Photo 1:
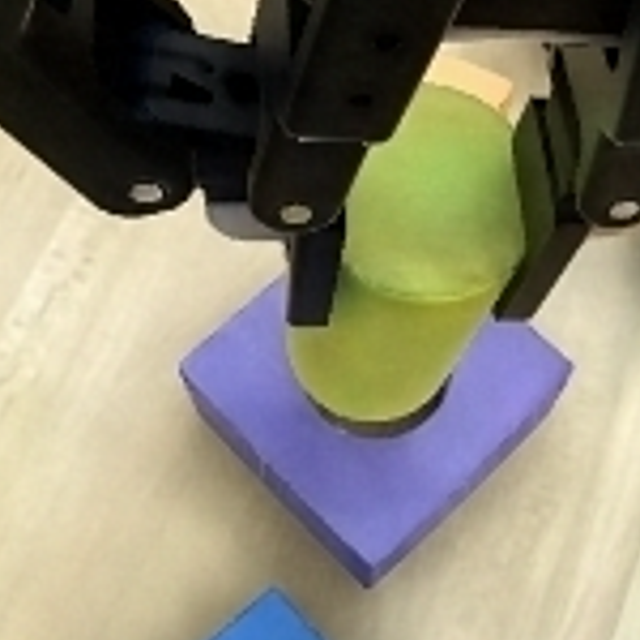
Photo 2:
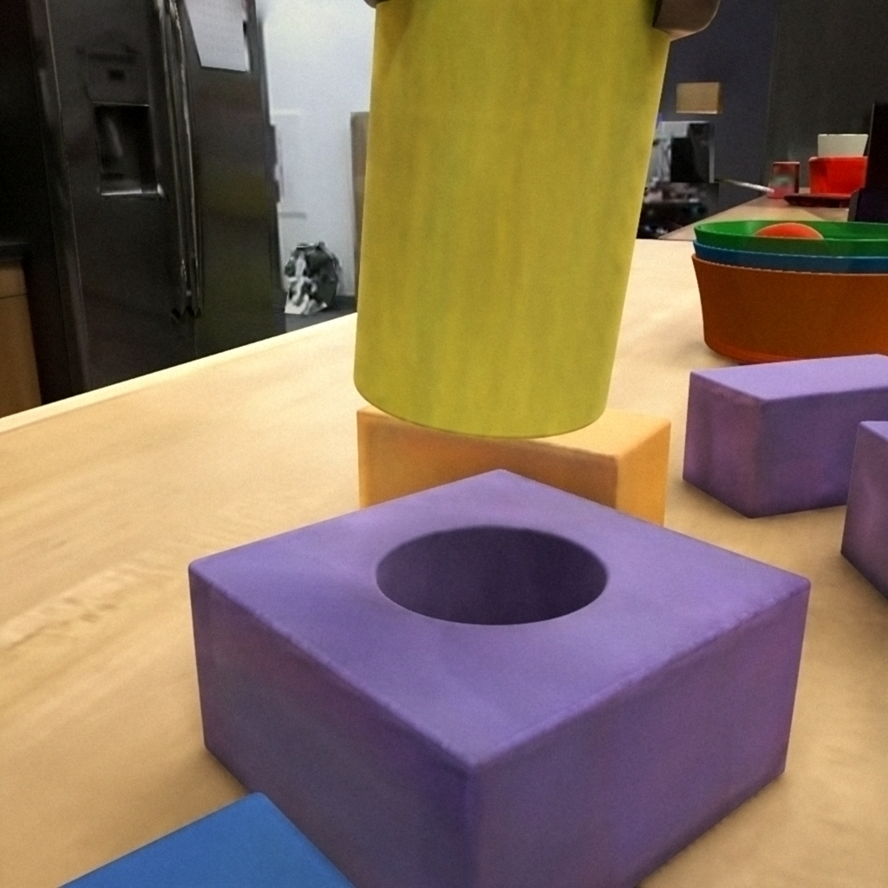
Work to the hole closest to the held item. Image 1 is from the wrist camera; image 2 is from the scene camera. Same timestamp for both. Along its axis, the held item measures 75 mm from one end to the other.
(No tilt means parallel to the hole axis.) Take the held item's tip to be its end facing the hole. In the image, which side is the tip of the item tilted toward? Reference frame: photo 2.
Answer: Left
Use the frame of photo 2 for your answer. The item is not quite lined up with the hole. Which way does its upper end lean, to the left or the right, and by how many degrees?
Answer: To the right, 6°
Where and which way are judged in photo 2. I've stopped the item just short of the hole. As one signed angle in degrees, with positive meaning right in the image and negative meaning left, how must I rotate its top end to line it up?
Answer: -6°
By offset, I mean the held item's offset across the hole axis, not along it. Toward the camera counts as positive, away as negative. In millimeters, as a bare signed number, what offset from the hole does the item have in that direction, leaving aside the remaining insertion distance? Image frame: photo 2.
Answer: 6.8
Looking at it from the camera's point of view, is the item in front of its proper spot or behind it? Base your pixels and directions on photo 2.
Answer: front
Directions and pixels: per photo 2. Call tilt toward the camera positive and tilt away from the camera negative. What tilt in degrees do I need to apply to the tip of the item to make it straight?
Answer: +5°
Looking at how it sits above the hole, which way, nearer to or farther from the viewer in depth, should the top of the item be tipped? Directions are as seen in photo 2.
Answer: Away from the viewer
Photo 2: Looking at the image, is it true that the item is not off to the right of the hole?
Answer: Yes
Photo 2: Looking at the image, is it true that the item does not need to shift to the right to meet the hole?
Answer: No
